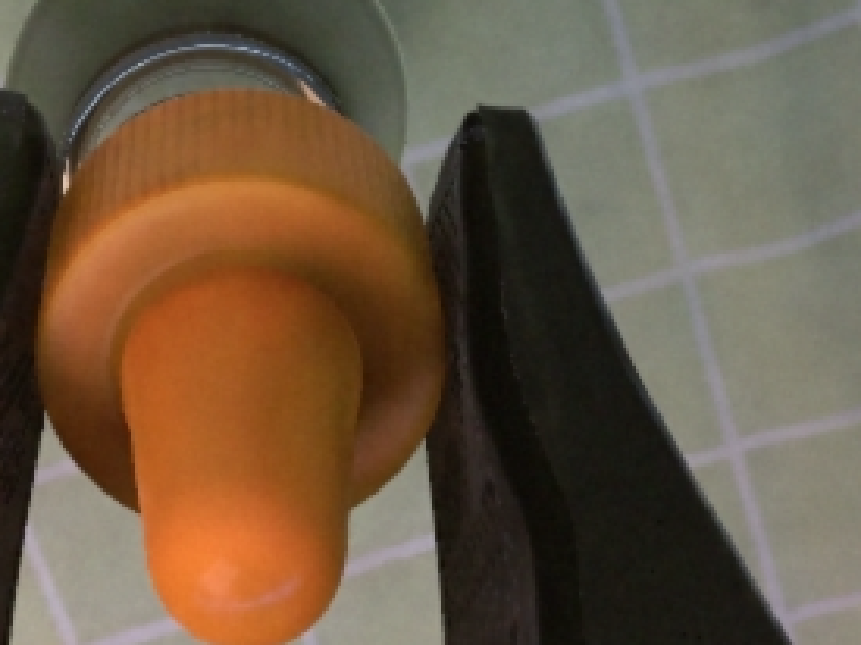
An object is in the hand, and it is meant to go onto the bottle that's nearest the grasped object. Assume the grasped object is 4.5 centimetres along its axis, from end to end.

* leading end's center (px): [238, 263]
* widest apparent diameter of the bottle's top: 255 px
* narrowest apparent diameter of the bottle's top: 246 px
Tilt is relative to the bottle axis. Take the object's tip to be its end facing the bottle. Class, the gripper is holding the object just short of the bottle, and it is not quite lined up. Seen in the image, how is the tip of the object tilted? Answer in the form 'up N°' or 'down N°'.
up 10°
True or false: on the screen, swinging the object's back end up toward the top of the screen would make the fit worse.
False
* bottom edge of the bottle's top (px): [209, 317]
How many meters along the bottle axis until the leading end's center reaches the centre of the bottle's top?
Can't tell exactly when looking along the axis: about 0.026 to 0.042 m. A side view would help.
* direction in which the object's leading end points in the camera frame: [0.00, -0.34, 0.94]
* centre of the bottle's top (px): [209, 194]
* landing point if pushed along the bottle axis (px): [230, 193]
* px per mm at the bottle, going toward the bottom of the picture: 9.6
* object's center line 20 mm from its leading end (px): [241, 382]
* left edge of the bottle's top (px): [82, 194]
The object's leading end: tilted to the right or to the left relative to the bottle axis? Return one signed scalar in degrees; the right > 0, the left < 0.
1
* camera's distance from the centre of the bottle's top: 15.1 cm
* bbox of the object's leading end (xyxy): [50, 84, 427, 428]
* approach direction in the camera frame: [-0.01, -0.17, 0.98]
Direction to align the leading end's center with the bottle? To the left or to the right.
left
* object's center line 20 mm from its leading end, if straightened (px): [246, 337]
